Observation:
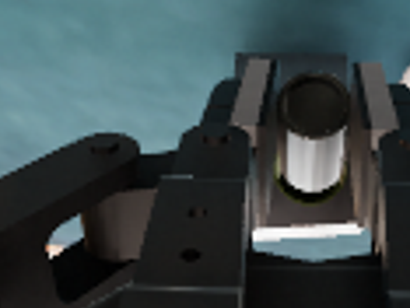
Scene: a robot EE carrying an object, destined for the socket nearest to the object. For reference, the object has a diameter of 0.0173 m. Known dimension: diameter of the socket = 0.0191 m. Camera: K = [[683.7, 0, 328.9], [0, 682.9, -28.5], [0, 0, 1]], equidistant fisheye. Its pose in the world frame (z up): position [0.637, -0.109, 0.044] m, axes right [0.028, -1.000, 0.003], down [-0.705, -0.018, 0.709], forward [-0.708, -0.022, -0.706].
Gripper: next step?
Tilt the object's back end 7 degrees down in the image, pivoting on its leading end. Shift the object 0.9 mm down in the image. Then push it straight in.

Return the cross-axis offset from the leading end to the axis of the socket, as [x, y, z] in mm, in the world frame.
[-0.3, 0.2, 0.8]

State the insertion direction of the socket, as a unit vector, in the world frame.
[-0.95, 0.01, -0.32]
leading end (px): [311, 160]
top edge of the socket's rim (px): [310, 135]
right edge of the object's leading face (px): [344, 160]
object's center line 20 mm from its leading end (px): [312, 134]
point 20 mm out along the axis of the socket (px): [311, 154]
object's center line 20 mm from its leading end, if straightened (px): [313, 144]
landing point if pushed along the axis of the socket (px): [311, 165]
